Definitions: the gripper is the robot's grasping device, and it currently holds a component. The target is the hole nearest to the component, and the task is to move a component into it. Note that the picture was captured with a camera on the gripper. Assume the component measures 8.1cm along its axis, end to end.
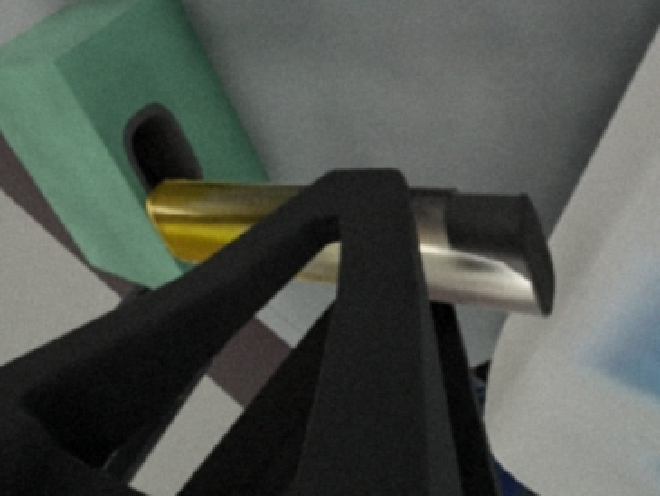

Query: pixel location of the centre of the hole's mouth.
[165, 161]
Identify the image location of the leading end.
[169, 220]
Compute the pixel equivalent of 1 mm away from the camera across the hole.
3.1
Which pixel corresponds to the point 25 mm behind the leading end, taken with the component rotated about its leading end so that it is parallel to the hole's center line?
[244, 238]
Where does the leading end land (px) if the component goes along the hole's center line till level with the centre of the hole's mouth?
[152, 216]
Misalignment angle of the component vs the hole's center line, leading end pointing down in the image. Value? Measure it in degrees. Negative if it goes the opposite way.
5
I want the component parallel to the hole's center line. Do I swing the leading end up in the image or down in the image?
Up
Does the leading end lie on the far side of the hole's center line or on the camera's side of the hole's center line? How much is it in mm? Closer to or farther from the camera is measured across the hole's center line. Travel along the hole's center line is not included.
1 mm to the camera's side
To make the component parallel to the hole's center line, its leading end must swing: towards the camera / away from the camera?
Away
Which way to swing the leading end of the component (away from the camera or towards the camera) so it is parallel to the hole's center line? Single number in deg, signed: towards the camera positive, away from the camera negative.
-4
